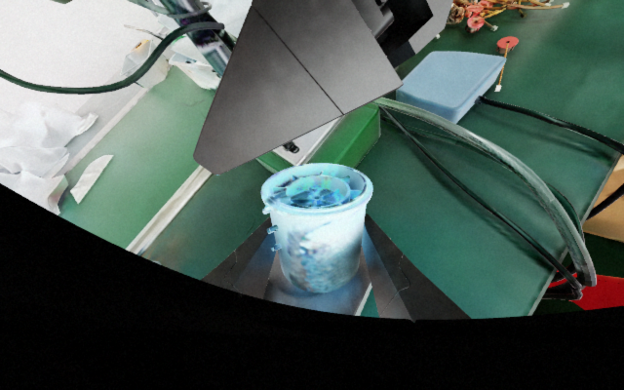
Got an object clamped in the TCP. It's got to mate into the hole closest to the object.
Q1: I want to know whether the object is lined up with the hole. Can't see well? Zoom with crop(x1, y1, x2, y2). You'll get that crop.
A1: crop(240, 150, 450, 360)
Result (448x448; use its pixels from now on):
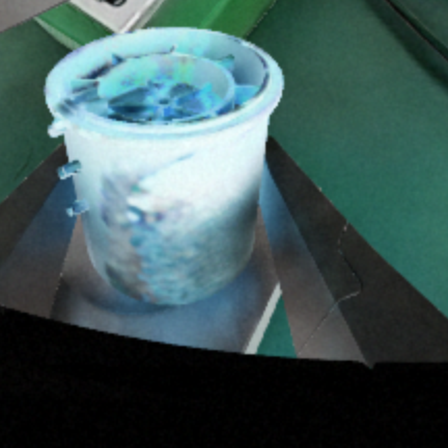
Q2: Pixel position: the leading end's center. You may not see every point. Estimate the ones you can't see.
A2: (169, 226)
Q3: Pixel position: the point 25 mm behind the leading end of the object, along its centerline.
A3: (166, 163)
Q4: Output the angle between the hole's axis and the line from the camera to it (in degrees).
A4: 31
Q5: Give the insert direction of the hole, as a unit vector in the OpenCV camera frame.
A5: [0.02, 0.74, 0.67]
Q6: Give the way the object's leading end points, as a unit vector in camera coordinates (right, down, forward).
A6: [0.05, 0.86, 0.52]
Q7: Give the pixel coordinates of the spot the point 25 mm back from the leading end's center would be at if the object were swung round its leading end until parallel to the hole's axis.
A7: (170, 176)
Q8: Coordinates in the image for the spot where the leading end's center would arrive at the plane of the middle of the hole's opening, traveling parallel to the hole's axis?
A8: (169, 235)
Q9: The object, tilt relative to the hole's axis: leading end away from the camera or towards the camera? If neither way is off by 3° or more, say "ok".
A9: towards
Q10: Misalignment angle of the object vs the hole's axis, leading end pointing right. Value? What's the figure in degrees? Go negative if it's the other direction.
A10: +2
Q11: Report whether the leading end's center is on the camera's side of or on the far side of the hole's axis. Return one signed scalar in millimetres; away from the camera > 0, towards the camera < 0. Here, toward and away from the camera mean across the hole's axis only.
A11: -4.8
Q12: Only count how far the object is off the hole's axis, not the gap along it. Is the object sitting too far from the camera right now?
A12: No
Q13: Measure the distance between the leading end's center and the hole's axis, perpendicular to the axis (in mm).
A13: 10.9
